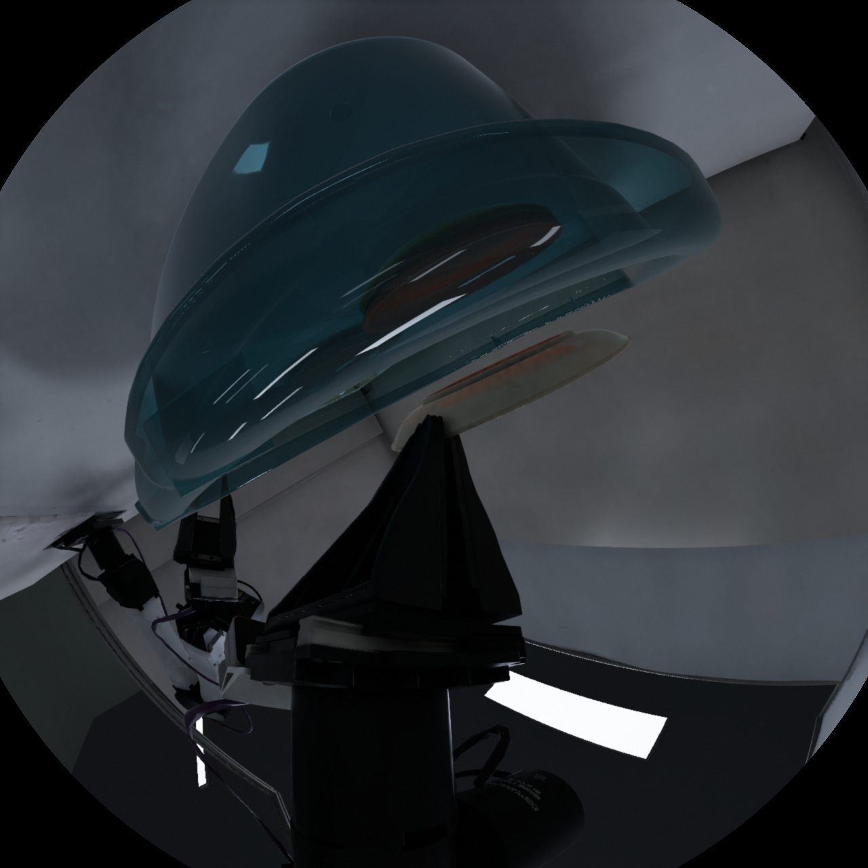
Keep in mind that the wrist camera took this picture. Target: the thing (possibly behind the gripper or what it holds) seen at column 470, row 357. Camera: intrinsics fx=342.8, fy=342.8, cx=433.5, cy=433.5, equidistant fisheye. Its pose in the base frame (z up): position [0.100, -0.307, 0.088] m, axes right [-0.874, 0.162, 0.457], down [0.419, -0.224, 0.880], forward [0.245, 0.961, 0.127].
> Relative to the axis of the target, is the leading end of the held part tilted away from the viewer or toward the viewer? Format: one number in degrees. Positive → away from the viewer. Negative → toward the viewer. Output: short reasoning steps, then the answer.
If it were straight, the held part would be seen about 92° from end-on
It's seen about 91° from end-on
Its rear end leans 92 - 91 = 1° toward the viewer, so its leading end points away from the viewer
Final answer: 1
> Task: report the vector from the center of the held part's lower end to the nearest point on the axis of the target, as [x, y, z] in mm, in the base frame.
[12.7, 12.4, 0.0]
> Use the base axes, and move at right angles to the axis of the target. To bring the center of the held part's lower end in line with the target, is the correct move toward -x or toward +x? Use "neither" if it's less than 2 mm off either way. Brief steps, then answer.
Move to the right ≈ -12.5 mm, along [-1.00, 0.02, 0.00]
Move away from the viewer ≈ 12.6 mm, along [0.02, 1.00, 0.00]
x: -12.5 × -1.0 + 12.6 × 0.02 = 12.8 mm
Final answer: +x
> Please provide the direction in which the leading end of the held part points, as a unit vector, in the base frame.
[-0.02, 0.01, -1.00]
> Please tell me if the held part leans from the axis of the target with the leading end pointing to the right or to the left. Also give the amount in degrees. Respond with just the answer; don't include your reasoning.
right, 1°
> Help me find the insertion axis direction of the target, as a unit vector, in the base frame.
[0.00, 0.00, -1.00]
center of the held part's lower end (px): [496, 363]
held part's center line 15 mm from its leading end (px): [508, 386]
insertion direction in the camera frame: [-0.46, -0.88, -0.13]
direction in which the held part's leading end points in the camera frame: [-0.44, -0.89, -0.12]
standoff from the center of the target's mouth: 9.7 mm
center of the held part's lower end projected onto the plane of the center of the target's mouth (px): [489, 348]
